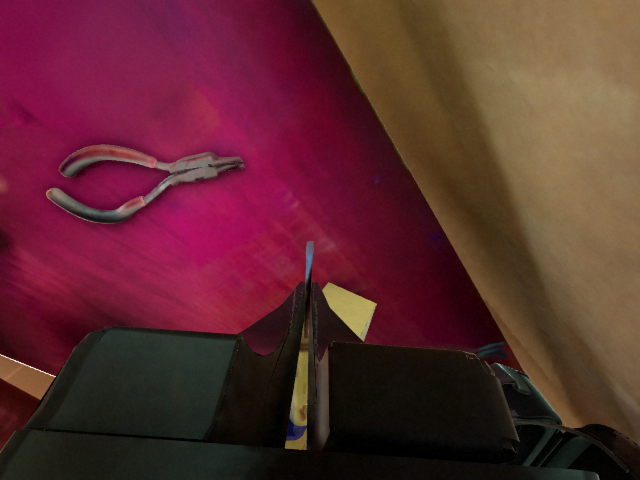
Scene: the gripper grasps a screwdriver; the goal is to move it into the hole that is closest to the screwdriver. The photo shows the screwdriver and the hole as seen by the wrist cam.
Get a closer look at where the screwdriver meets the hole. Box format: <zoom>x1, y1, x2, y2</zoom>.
<zoom>250, 310, 410, 470</zoom>
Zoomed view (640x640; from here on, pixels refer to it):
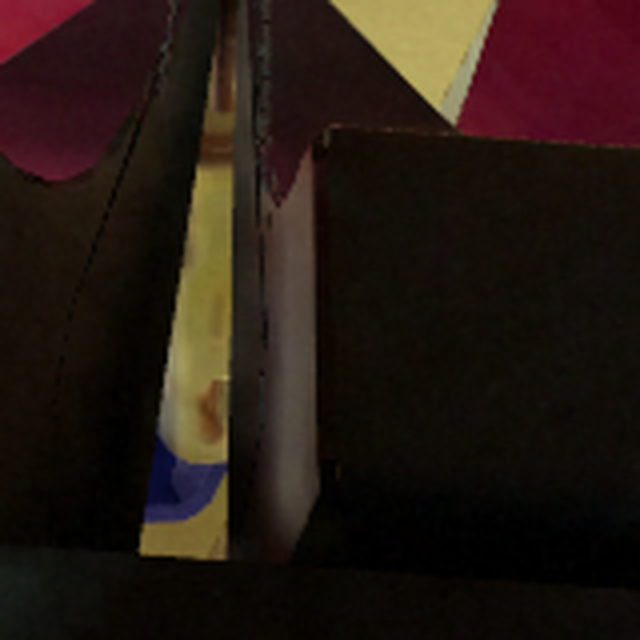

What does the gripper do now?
Tilt the screwdriver's tail end 5.7° to the right and 3.3° toward the viewer, pivoting on its leading end. Shift the screwdriver 8.9 mm to the left and 2.6 mm toward the viewer. Then push it straight in.
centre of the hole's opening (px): (146, 424)
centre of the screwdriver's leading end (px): (206, 414)
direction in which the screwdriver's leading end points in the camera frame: [-0.06, 0.88, 0.48]
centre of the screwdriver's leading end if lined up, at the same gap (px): (147, 418)
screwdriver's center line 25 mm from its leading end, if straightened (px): (226, 323)
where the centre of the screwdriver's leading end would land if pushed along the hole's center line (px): (204, 419)
